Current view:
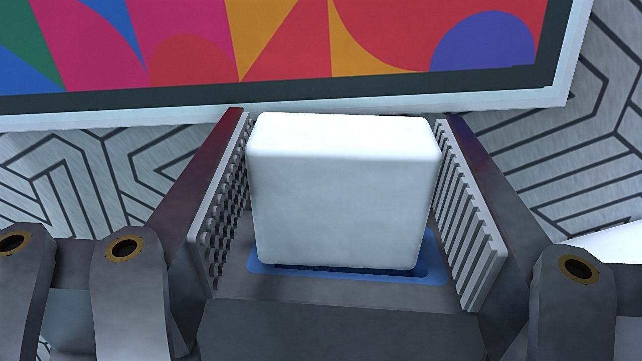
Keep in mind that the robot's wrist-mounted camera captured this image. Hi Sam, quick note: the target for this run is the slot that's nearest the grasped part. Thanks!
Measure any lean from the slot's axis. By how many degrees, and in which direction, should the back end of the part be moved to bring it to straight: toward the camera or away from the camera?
6°, away from the camera
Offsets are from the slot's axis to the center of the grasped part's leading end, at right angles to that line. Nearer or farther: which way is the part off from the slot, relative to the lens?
Nearer
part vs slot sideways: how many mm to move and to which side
4 mm, right
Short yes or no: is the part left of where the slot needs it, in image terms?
Yes
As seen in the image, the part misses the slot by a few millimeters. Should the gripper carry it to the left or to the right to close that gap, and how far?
To the right, 4 mm
